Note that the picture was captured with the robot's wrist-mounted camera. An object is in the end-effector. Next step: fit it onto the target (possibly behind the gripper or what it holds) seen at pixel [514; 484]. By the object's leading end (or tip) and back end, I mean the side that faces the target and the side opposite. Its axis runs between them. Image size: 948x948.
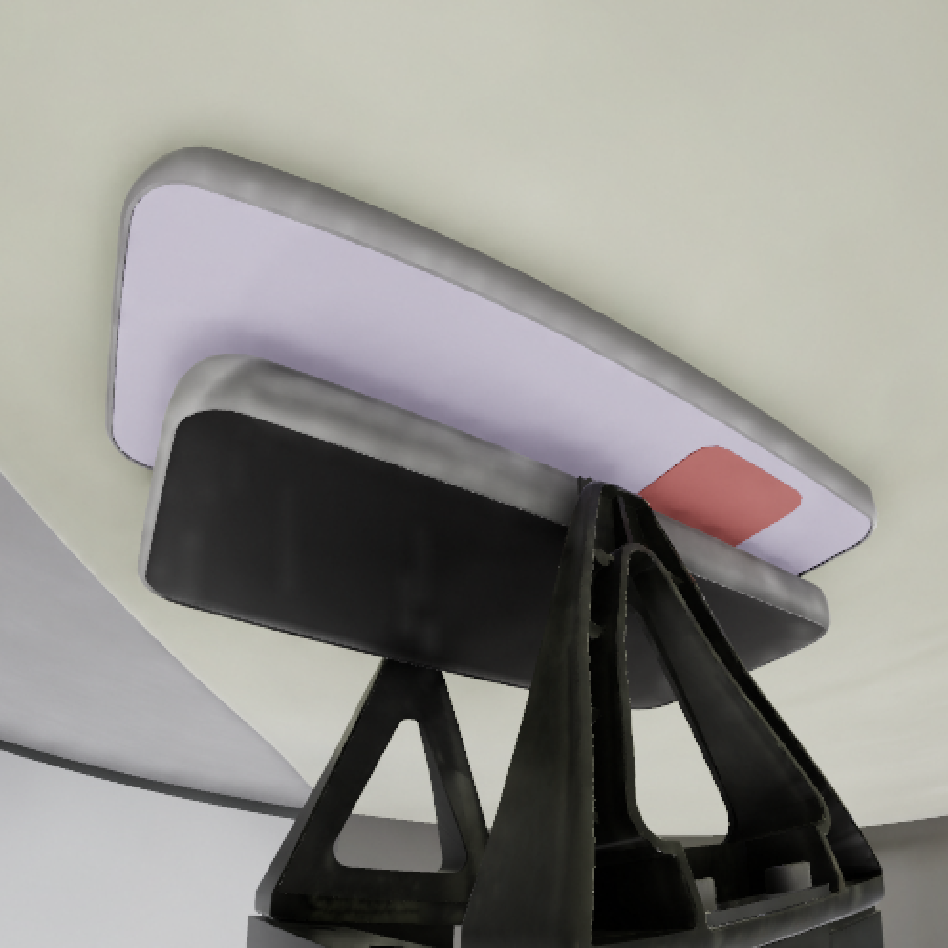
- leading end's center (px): x=511, y=576
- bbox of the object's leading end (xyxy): [144, 329, 837, 683]
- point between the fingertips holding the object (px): x=491, y=591
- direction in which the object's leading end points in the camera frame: [0.07, -0.85, 0.52]
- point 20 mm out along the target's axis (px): x=510, y=575
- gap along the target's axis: 7 mm
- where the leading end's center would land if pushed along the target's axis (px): x=513, y=549
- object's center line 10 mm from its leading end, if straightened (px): x=509, y=617

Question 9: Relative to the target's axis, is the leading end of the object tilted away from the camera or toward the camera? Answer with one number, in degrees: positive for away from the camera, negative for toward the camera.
1

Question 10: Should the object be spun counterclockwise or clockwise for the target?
Counterclockwise

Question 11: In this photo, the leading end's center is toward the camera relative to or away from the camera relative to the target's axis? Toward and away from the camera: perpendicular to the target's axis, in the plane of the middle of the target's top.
away

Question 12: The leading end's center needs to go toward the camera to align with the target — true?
yes
